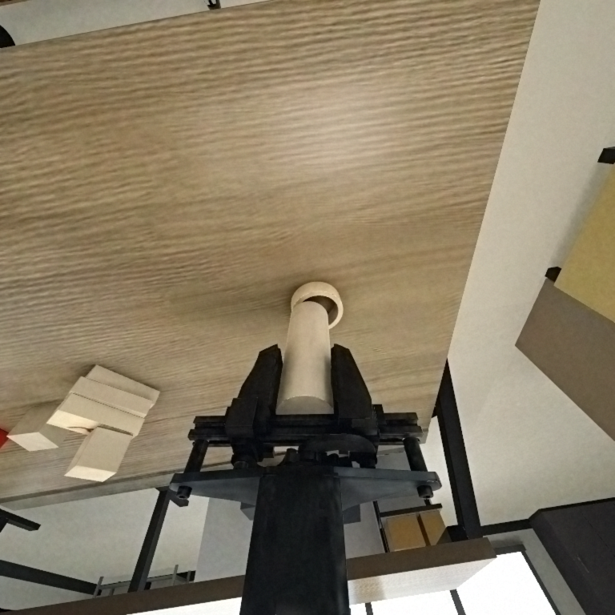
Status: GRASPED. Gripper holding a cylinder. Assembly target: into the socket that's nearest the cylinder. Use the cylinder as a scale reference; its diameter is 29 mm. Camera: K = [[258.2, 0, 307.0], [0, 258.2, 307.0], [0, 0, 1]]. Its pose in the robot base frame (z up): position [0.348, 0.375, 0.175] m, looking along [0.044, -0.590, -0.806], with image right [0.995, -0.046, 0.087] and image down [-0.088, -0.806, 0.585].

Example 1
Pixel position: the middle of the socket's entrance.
[317, 313]
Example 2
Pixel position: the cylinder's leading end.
[309, 317]
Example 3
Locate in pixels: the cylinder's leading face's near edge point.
[306, 301]
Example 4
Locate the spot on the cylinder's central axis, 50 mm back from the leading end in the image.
[307, 360]
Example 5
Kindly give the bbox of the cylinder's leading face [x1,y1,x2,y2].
[290, 301, 327, 332]
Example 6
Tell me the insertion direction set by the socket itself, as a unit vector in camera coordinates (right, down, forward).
[-0.09, -0.59, 0.81]
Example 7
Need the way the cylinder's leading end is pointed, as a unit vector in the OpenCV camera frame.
[0.03, -0.49, 0.87]
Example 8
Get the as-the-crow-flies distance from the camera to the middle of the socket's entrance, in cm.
20.4 cm
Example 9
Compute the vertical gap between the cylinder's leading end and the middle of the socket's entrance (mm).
3.0 mm
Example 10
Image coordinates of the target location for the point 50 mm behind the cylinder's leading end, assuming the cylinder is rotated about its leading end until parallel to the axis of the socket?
[316, 367]
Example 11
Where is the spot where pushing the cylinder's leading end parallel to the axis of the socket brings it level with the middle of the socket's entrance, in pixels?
[308, 315]
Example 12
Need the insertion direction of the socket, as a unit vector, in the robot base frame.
[0.00, 0.00, -1.00]
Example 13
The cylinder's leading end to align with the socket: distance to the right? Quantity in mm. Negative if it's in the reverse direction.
7.1
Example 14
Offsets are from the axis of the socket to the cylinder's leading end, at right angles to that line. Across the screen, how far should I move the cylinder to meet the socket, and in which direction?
7.1 mm to the right
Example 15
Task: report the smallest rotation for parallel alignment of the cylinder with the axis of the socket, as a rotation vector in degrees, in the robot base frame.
[7, 6, 0]
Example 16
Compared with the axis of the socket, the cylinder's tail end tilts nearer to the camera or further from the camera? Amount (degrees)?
Nearer, 7°
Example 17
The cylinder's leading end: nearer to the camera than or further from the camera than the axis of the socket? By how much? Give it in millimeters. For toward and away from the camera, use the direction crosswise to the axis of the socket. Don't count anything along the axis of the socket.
Further, 0.5 mm
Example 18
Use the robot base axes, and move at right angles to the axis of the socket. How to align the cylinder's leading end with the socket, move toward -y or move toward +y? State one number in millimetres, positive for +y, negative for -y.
1.3
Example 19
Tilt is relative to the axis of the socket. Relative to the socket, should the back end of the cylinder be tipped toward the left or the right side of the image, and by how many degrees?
Toward the right side, 6 degrees
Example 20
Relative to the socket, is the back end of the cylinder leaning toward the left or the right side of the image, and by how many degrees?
Toward the left side, 6 degrees
